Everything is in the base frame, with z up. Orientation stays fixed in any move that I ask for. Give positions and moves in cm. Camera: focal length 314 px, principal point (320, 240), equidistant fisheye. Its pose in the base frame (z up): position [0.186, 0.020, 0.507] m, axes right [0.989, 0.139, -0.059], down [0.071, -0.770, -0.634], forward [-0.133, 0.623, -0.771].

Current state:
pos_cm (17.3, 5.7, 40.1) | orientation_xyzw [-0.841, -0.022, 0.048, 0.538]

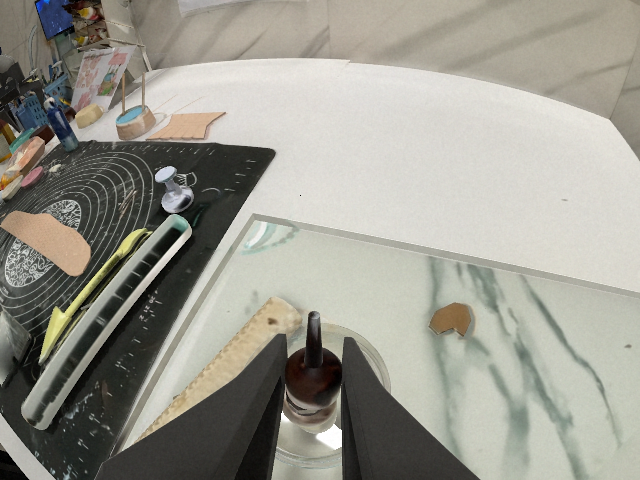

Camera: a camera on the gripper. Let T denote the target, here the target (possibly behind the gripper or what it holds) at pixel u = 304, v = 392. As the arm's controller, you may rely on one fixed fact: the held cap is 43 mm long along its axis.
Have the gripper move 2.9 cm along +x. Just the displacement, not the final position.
(2.9, 0.0, 0.0)
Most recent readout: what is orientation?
[-0.841, -0.022, 0.048, 0.538]
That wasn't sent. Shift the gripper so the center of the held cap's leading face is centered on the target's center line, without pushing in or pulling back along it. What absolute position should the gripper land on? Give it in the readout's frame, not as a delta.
(16.9, 5.6, 40.1)
